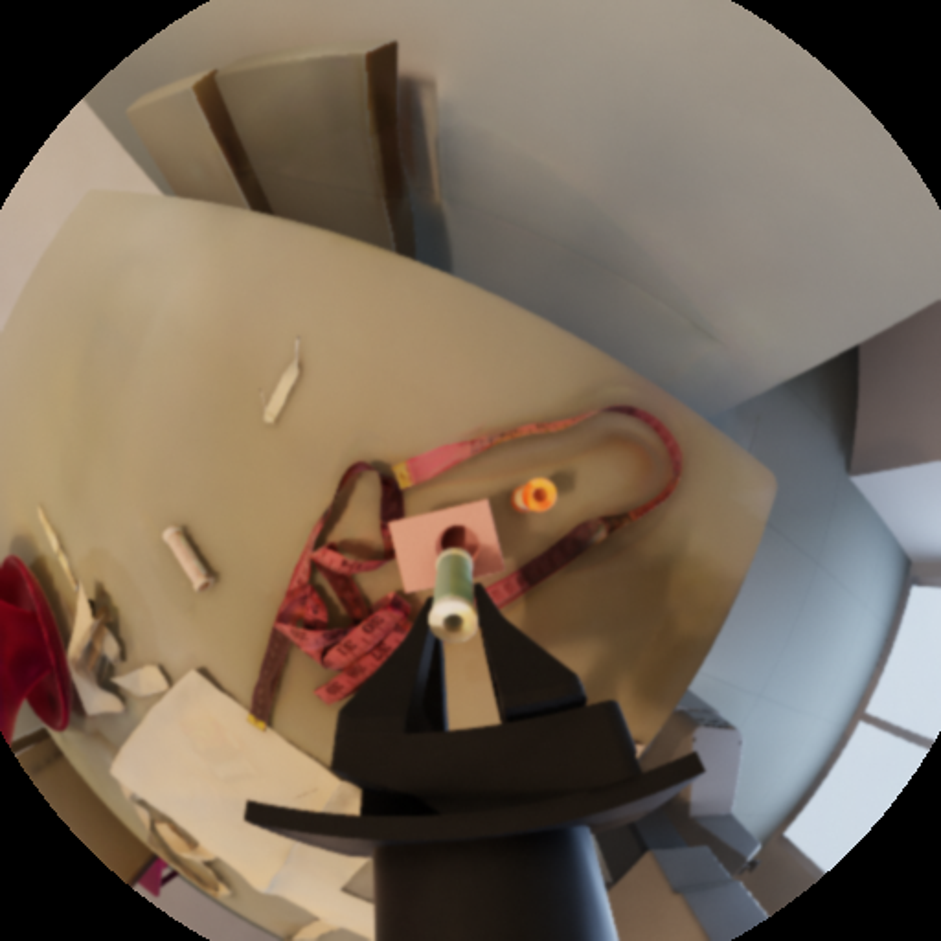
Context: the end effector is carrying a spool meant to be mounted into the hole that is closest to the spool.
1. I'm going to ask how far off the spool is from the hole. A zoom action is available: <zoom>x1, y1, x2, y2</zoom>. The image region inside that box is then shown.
<zoom>320, 490, 510, 680</zoom>
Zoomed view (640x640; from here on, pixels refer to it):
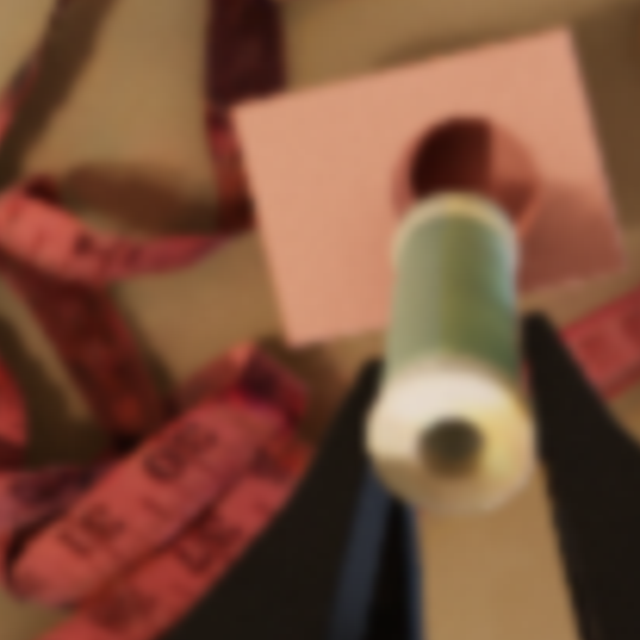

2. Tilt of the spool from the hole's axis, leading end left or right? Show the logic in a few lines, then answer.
Leading end at (455, 247)
50 mm back along its center line: (453, 418)
If it were straight, that would be at (431, 303)
The difference has a component of 19.8 px right
At about 9.26 px/mm, that's 19.8 / 9.26 = 2.1 mm
Its rear end leans asin(2.1 / 50) = 2° that way, so its leading end points left
So: left

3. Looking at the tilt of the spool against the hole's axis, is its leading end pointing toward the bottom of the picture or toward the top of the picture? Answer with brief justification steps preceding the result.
Leading end at (455, 247)
50 mm back along its center line: (453, 418)
If it were straight, that would be at (431, 303)
The difference has a component of 118.3 px toward the bottom of the picture
At about 8.9 px/mm, that's 118.3 / 8.9 = 13.3 mm
Its rear end leans asin(13.3 / 50) = 15° that way, so its leading end points toward the top of the picture
So: up

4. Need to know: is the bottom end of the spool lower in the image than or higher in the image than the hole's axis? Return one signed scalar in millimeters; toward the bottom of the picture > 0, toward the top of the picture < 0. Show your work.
Leading end at (455, 247), hole at (465, 190)
Gap along the axis ≈ 12.8 mm
Pushed straight in, it lands at (459, 237)
Its miss has a component of 47.2 px toward the bottom of the picture
Scale that way ≈ 6.32 px/mm
Offset = 47.2 / 6.32 = 7.5 mm
So: +7.5

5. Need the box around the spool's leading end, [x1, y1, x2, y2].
[394, 189, 517, 302]

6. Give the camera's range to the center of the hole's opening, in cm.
19.7 cm

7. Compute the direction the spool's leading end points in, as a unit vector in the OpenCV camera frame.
[-0.03, -0.14, 0.99]
